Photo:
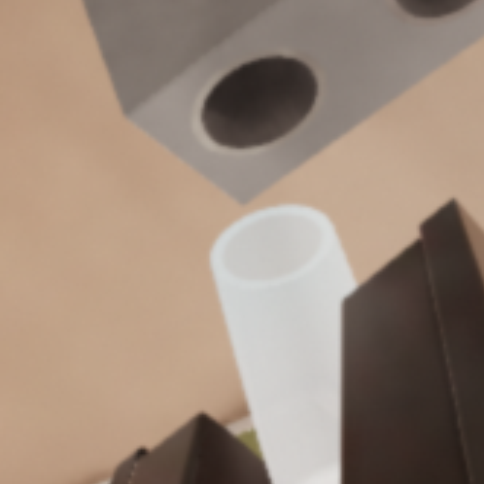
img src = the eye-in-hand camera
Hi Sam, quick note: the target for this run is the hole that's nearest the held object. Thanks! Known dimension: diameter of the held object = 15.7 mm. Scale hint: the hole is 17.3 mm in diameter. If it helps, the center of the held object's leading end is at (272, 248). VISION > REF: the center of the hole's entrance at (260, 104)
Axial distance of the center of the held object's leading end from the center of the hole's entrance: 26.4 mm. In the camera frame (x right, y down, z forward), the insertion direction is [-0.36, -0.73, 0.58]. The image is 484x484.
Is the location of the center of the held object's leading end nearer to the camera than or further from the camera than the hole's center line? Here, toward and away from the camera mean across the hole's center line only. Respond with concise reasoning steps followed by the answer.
Leading end at (272, 248), hole at (260, 104)
Gap along the axis ≈ 26.4 mm
Pushed straight in, it lands at (205, 102)
Its miss has a component of 25.7 px nearer to the camera
Scale that way ≈ 4.86 px/mm
Offset = 25.7 / 4.86 = 5.3 mm
Answer: Nearer

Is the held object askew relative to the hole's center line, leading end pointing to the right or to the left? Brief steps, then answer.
Leading end at (272, 248)
20 mm back along its center line: (319, 389)
If it were straight, that would be at (337, 387)
The difference has a component of 16.3 px to the left
At about 9.22 px/mm, that's 16.3 / 9.22 = 1.8 mm
Its rear end leans asin(1.8 / 20) = 5° that way, so its leading end points to the right
Answer: Right

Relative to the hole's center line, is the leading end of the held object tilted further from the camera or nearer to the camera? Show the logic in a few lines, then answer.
Leading end at (272, 248)
20 mm back along its center line: (319, 389)
If it were straight, that would be at (337, 387)
The difference has a component of 4.5 px nearer to the camera
At about 3.83 px/mm, that's 4.5 / 3.83 = 1.2 mm
Its rear end leans asin(1.2 / 20) = 3° that way, so its leading end points further from the camera
Answer: Further
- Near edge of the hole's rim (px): (242, 64)
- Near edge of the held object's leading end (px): (254, 212)
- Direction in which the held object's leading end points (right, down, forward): [-0.26, -0.73, 0.63]
